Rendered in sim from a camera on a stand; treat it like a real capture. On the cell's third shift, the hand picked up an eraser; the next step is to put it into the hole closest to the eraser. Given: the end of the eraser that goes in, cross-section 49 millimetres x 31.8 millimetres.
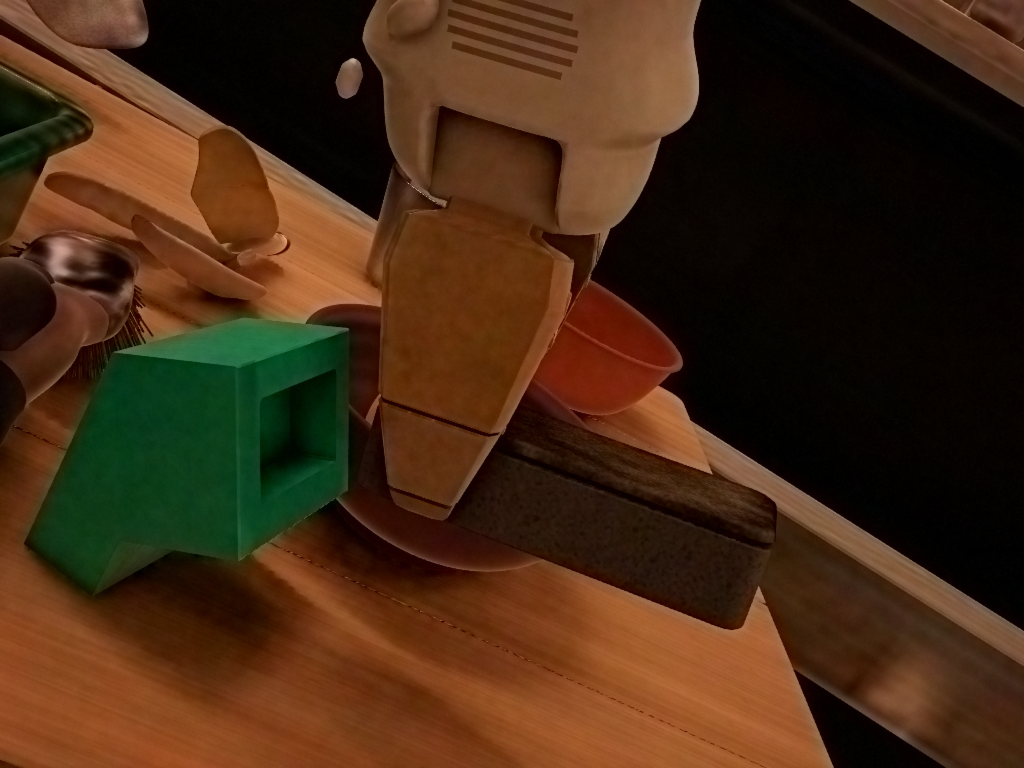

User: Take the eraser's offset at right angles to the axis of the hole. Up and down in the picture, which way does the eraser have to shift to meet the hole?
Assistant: Down
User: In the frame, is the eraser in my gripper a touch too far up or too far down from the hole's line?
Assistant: up
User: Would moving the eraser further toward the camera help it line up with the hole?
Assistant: Yes
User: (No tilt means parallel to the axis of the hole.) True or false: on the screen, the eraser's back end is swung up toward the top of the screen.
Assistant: False
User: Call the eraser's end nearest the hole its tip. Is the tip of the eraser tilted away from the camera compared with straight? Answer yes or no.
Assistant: no
